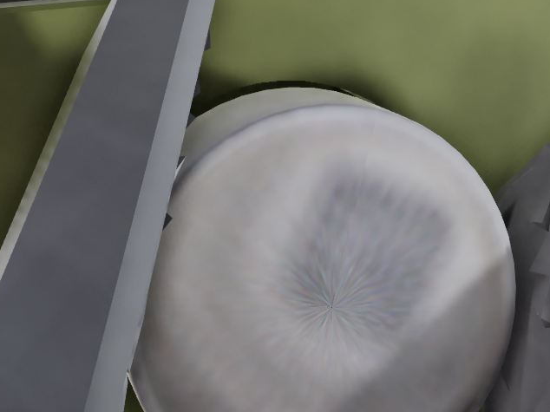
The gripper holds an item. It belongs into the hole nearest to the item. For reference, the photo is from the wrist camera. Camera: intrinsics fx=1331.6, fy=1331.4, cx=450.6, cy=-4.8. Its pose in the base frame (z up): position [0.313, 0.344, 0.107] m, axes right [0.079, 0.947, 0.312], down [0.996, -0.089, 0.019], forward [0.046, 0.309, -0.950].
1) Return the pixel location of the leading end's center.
[290, 268]

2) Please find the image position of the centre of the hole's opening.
[285, 260]

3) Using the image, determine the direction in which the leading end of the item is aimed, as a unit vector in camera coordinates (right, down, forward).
[-0.33, -0.01, 0.94]

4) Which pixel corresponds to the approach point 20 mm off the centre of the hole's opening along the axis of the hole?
[335, 315]

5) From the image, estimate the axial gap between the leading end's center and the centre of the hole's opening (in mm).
9.9

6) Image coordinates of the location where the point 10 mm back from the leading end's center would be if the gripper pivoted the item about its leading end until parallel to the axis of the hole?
[316, 296]

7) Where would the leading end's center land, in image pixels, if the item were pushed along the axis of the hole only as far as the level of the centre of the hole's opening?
[269, 245]

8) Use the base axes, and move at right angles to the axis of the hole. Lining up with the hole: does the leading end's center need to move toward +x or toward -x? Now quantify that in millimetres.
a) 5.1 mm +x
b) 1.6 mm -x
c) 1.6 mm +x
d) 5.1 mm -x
c

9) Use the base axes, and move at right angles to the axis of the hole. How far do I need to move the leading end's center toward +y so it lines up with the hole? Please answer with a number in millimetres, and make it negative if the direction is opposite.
1.3

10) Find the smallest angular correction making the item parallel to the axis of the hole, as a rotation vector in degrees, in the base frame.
[1, 0, 0]

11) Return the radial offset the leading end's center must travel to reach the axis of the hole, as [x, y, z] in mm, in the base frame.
[1.6, 1.3, 0.0]

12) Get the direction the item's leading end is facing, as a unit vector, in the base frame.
[0.01, -0.02, -1.00]

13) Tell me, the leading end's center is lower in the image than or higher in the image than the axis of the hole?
higher

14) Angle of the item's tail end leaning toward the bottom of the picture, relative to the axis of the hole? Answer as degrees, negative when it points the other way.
0

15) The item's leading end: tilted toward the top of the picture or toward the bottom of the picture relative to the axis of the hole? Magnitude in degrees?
0 degrees
